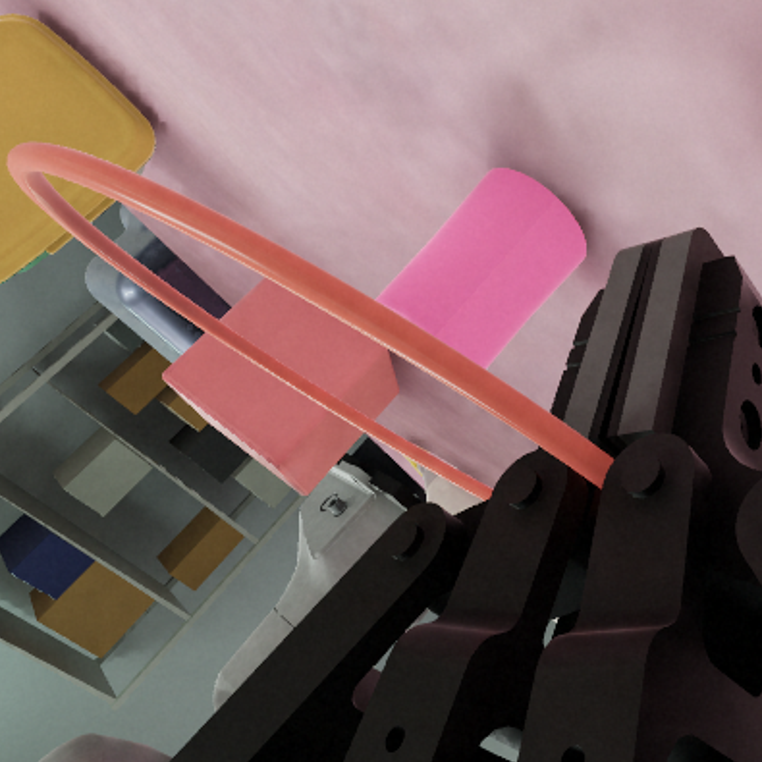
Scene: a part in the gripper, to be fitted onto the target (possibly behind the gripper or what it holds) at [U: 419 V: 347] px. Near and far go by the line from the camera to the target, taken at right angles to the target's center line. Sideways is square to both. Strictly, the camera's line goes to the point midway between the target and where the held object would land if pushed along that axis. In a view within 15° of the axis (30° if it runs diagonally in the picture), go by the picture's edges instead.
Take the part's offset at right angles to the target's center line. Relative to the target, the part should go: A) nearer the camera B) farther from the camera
B

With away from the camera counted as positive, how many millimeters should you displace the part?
15 mm

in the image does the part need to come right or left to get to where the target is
left

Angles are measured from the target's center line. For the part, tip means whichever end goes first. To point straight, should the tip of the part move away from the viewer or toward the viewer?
away

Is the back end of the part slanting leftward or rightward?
It slants rightward.

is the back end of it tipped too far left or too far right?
right
